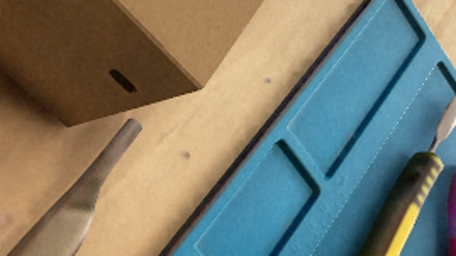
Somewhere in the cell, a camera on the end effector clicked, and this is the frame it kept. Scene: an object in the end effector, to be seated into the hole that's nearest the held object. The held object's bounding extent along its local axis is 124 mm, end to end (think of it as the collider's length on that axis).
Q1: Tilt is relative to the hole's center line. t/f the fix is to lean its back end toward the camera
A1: true
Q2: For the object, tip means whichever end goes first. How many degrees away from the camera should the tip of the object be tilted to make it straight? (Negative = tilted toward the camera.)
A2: 7°
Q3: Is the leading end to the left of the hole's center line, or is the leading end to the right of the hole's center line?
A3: right
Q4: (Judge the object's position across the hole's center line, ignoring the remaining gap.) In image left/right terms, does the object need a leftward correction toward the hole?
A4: Yes
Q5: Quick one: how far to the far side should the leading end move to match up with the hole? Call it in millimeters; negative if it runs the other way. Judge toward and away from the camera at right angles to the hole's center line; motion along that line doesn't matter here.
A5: -3
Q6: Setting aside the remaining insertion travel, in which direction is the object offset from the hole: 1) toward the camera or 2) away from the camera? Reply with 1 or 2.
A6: 2
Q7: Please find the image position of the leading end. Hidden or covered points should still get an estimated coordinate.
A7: (137, 121)
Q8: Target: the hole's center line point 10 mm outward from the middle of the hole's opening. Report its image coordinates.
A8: (94, 118)
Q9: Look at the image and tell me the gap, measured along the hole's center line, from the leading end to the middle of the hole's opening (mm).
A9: 4 mm
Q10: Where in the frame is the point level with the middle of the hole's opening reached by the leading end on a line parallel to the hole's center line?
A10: (147, 107)
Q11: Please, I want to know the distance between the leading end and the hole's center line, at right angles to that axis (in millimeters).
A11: 8 mm
